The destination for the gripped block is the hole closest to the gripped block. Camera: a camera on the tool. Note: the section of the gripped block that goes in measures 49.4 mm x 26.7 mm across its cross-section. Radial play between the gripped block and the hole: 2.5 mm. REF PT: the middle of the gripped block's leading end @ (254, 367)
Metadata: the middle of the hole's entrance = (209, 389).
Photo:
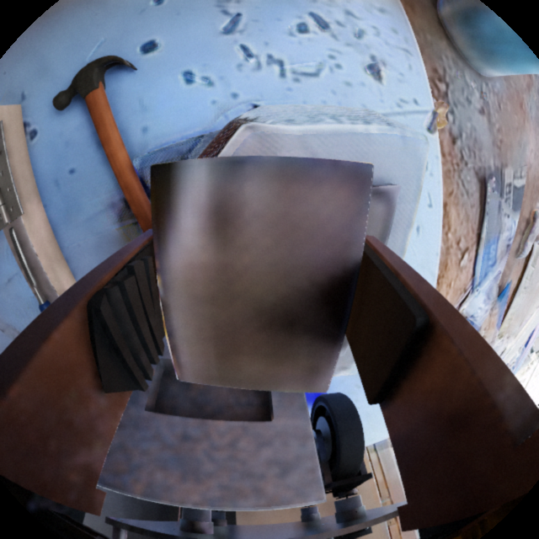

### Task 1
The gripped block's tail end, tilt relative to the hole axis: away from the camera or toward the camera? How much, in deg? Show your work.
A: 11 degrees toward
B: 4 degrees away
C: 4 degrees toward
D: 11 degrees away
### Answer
If it were straight, the gripped block would be seen about 36° from end-on
It's seen about 47° from end-on
Its tail end leans 47 - 36 = 11° away from the camera, so its leading end points toward the camera
=> D
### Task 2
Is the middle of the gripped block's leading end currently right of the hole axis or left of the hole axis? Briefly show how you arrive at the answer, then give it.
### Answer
Leading end at (254, 367), hole at (209, 389)
Gap along the axis ≈ 22.9 mm
Pushed straight in, it lands at (253, 396)
Its miss has a component of 43.4 px right
Scale that way ≈ 2.31 px/mm
Offset = 43.4 / 2.31 = 18.8 mm
=> Right
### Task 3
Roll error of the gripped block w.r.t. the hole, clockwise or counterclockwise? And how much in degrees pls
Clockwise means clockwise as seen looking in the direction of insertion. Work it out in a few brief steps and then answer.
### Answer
Across its leading end, its midline runs from (188, 361) to (321, 367)
Matched to the hole, that would run from (187, 365) to (320, 363)
So it's rolled about 5° clockwise
=> Clockwise, 5 degrees
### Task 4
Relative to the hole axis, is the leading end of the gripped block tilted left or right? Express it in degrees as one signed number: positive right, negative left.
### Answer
-1
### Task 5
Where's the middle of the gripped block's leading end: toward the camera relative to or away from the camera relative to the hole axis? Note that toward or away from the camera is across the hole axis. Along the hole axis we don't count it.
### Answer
Toward
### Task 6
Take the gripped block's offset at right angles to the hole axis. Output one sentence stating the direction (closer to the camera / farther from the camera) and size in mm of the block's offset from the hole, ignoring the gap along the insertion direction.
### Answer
The block is 6.0 mm closer to the camera.
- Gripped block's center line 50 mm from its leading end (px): (258, 222)
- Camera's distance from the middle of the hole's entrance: 10.9 cm
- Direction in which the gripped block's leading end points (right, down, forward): [-0.05, 0.94, 0.33]
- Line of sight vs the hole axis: 31 degrees
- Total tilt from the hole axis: 11 degrees
